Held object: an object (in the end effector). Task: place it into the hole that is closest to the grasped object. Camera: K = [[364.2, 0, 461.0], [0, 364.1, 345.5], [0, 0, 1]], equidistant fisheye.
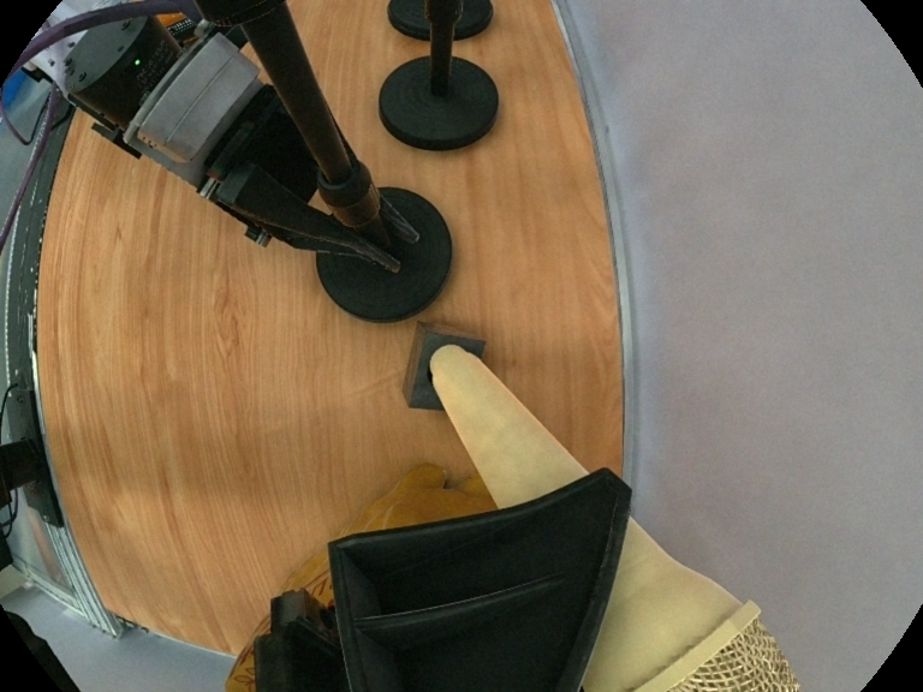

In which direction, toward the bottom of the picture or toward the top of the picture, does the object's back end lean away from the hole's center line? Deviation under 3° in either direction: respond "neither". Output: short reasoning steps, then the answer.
Leading end at (448, 362)
50 mm back along its center line: (475, 399)
If it were straight, that would be at (477, 396)
The difference has a component of 2.5 px toward the bottom of the picture
At about 1.7 px/mm, that's 2.5 / 1.7 = 1.5 mm
Its back end leans asin(1.5 / 50) = 2° that way, so its leading end points toward the top of the picture
Answer: neither
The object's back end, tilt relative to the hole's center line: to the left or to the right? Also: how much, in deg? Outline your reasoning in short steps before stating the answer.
Leading end at (448, 362)
50 mm back along its center line: (475, 399)
If it were straight, that would be at (477, 396)
The difference has a component of 1.7 px to the left
At about 1.82 px/mm, that's 1.7 / 1.82 = 0.9 mm
Its back end leans asin(0.9 / 50) = 1° that way, so its leading end points to the right
Answer: left, 1°
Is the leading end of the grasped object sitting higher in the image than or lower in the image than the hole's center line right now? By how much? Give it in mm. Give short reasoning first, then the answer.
Leading end at (448, 362), hole at (447, 371)
Gap along the axis ≈ 4.3 mm
Pushed straight in, it lands at (446, 360)
Its miss has a component of 11.6 px toward the top of the picture
Scale that way ≈ 1.41 px/mm
Offset = 11.6 / 1.41 = 8.2 mm
Answer: higher, 8.2 mm
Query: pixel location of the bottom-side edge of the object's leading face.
(448, 380)
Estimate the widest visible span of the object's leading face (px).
39 px
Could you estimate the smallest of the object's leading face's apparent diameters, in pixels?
34 px
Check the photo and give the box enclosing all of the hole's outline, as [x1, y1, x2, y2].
[427, 352, 467, 390]
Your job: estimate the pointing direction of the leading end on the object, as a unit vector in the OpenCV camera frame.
[-0.31, -0.35, 0.89]
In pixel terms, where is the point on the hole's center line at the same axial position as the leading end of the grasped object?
(449, 374)
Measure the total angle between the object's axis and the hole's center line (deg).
2°
